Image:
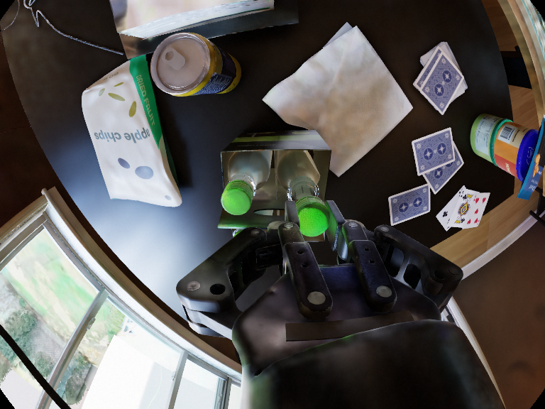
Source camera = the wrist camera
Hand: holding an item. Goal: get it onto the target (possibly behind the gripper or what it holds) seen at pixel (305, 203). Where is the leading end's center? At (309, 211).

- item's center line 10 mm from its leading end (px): (311, 216)
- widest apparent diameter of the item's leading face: 34 px
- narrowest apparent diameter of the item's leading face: 31 px
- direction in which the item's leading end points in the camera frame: [-0.01, -0.32, 0.95]
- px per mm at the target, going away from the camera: 1.1
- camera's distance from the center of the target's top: 18.5 cm
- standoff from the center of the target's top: 15.2 mm
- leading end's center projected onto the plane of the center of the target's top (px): (307, 202)
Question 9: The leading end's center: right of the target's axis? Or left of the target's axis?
right
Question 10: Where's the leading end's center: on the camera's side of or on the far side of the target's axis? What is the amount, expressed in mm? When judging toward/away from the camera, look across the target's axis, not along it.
0.7 mm to the camera's side
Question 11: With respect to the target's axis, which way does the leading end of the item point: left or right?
left
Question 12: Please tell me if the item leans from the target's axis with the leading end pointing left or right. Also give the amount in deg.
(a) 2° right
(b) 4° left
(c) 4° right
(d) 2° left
b
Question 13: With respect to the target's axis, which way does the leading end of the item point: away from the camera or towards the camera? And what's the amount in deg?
8° away
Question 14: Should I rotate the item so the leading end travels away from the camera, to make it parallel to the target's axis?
no
